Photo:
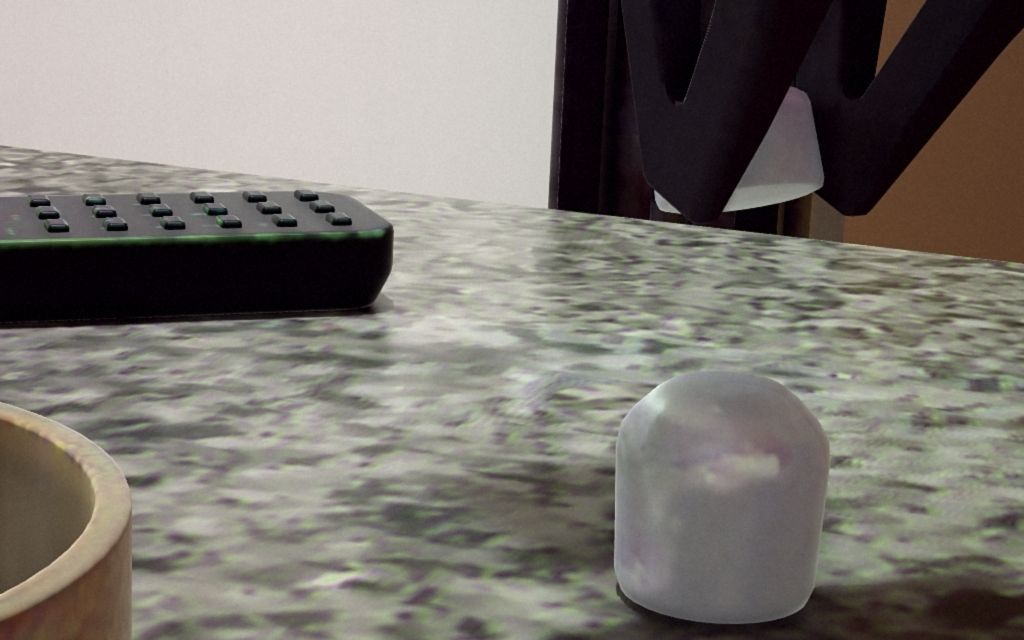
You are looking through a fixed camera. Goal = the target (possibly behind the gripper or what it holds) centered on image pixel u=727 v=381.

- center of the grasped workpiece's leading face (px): (741, 199)
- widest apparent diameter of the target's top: 124 px
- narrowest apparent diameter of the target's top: 32 px
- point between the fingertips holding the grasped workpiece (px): (755, 203)
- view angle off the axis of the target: 75°
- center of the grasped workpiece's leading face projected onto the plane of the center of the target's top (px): (728, 382)
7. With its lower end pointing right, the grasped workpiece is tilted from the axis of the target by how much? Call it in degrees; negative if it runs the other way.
12
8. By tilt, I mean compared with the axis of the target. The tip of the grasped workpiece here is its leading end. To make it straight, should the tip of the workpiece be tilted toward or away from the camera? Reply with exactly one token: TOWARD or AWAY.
AWAY
